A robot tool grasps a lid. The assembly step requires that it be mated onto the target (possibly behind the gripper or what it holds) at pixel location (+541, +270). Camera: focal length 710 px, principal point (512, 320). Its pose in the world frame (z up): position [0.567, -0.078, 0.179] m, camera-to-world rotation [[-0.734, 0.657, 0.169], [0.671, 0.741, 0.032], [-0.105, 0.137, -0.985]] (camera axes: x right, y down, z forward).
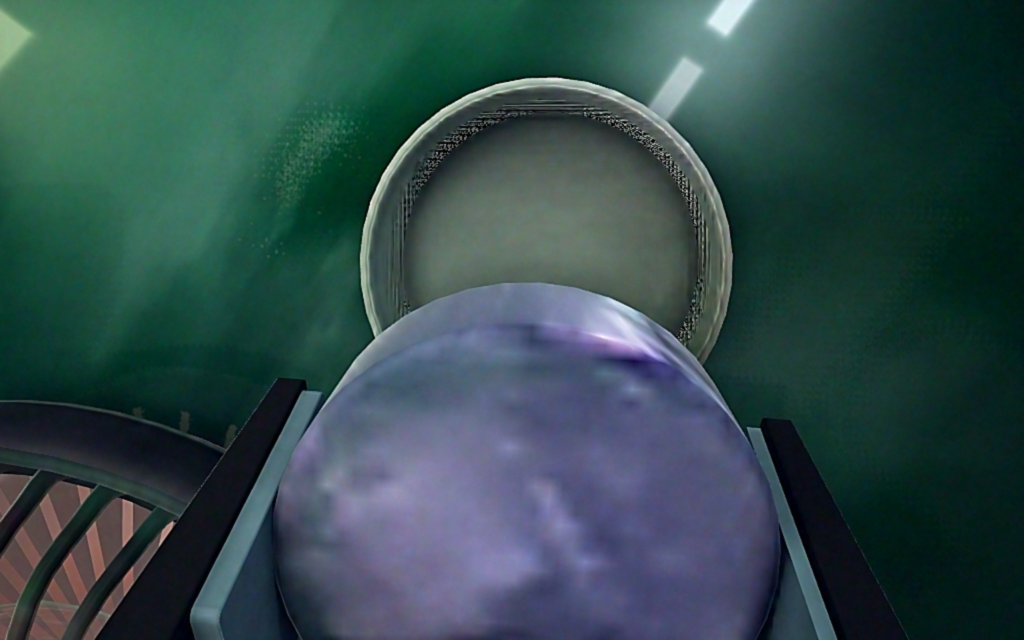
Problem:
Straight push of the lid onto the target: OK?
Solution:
No. Swing the lid's rear end 4° left and 10° toward the top of the picture, pivoting on its leading end. Move the lid 1.5 mm right and 31.1 mm toward the top of the picture. Then guide it straight on.
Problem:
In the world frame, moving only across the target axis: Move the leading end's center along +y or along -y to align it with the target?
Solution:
-y
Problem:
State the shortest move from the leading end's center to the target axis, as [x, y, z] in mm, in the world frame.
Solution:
[-22.0, -21.9, 0.0]
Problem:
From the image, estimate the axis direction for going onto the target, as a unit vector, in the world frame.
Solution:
[0.00, 0.00, -1.00]
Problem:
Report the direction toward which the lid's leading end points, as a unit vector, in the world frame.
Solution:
[-0.07, -0.17, -0.98]
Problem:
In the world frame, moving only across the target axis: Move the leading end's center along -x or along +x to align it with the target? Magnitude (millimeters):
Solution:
22.0 mm -x
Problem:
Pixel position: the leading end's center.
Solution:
(525, 485)
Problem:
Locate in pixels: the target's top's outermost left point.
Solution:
(358, 269)
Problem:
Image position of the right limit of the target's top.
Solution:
(734, 272)
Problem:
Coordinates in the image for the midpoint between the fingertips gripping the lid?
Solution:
(525, 477)
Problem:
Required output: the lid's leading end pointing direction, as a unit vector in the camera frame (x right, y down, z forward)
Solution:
[0.04, -0.31, 0.95]
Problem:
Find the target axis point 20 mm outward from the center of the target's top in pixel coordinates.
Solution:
(531, 281)
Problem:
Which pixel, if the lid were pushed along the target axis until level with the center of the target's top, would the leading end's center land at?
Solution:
(531, 462)
